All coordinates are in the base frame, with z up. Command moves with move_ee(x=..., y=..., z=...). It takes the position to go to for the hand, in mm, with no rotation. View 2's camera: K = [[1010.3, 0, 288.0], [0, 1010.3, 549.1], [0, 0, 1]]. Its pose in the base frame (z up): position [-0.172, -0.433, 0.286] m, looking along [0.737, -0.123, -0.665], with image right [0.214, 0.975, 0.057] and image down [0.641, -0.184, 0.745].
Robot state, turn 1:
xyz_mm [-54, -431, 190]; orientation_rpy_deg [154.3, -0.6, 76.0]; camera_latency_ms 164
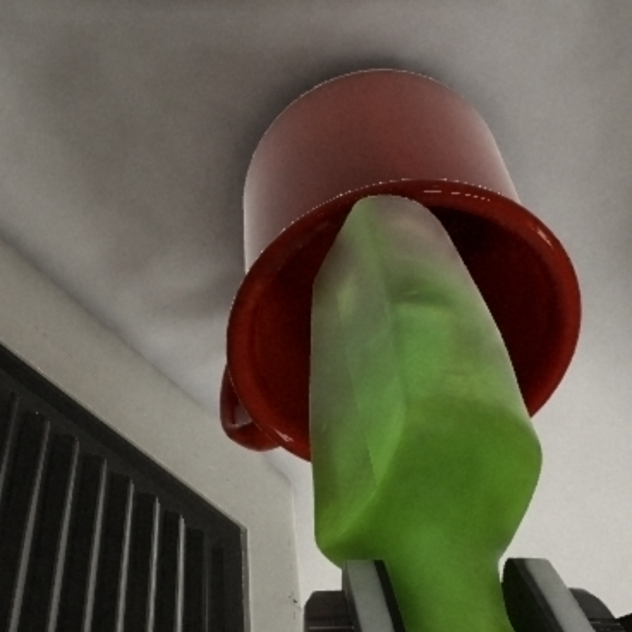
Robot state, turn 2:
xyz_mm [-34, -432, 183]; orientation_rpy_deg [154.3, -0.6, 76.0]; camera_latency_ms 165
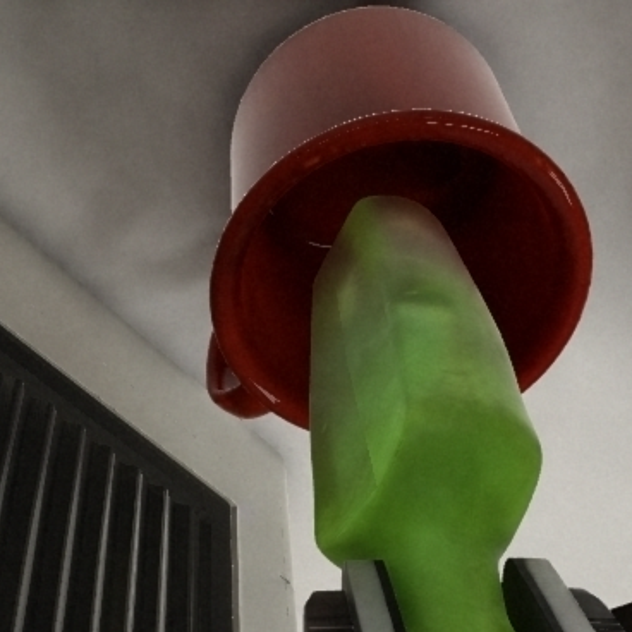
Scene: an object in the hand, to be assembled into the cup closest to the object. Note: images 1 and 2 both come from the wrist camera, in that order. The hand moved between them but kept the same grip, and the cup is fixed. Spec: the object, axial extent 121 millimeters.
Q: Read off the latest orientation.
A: [154.3, -0.6, 76.0]
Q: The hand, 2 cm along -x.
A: move_ee(x=-54, y=-432, z=183)
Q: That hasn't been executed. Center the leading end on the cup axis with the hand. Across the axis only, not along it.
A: move_ee(x=-19, y=-428, z=183)
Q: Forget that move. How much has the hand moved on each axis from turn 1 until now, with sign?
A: [20, -1, -7]
